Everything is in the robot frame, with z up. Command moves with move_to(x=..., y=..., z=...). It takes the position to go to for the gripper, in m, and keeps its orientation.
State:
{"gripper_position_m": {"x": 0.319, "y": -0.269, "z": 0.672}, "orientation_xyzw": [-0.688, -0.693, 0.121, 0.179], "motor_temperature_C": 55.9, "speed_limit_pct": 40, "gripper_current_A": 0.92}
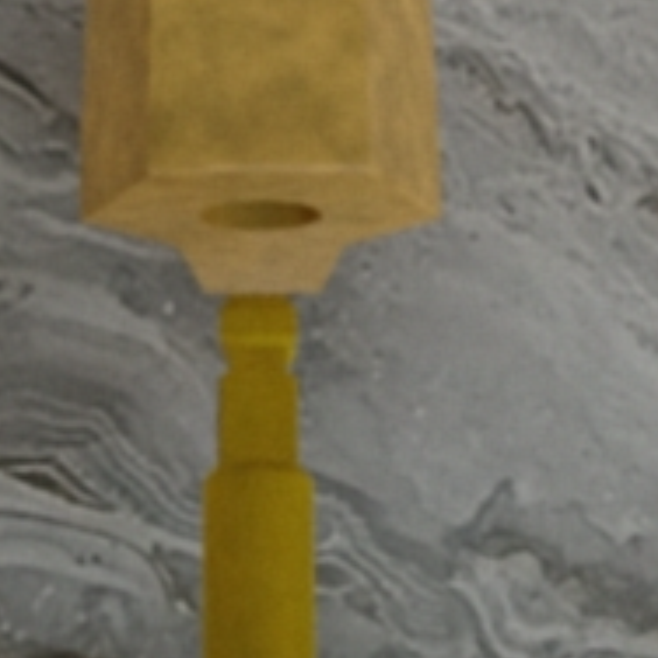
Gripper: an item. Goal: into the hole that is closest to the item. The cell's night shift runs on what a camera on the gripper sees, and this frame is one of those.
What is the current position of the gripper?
{"x": 0.319, "y": -0.269, "z": 0.672}

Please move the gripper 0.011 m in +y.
move_to(x=0.319, y=-0.258, z=0.672)
